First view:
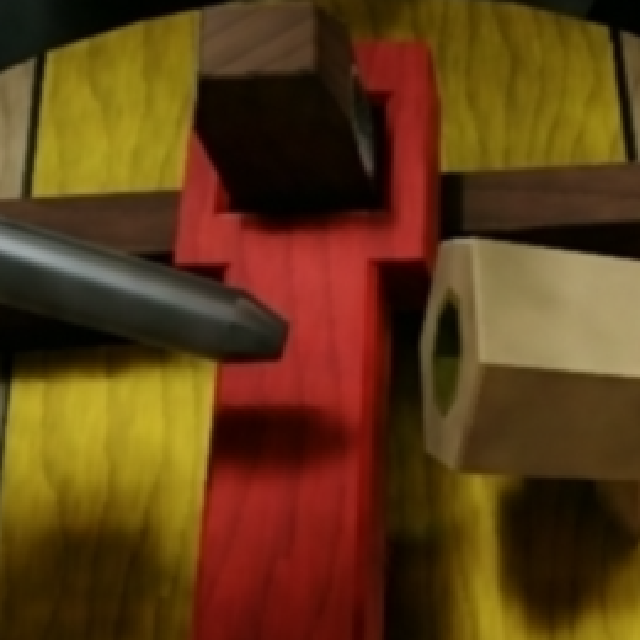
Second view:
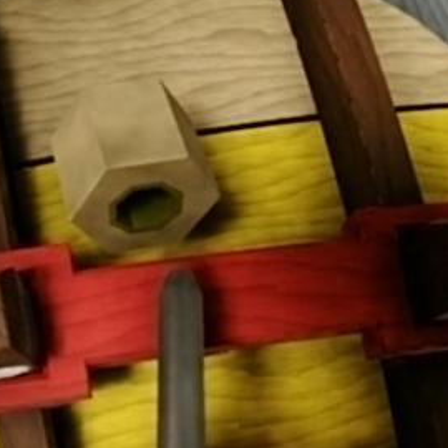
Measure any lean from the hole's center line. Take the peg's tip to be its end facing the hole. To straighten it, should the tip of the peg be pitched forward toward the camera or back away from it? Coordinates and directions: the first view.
The tip should be pitched back away from the camera.
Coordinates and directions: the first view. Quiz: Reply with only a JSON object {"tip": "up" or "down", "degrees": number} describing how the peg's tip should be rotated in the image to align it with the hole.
{"tip": "up", "degrees": 11}
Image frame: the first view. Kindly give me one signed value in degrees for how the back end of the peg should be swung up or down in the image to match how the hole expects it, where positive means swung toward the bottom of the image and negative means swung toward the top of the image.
+11°
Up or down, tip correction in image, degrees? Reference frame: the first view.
Up 11°
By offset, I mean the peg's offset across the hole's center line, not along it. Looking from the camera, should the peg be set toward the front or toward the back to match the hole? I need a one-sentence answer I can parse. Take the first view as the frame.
It should be set toward the back.
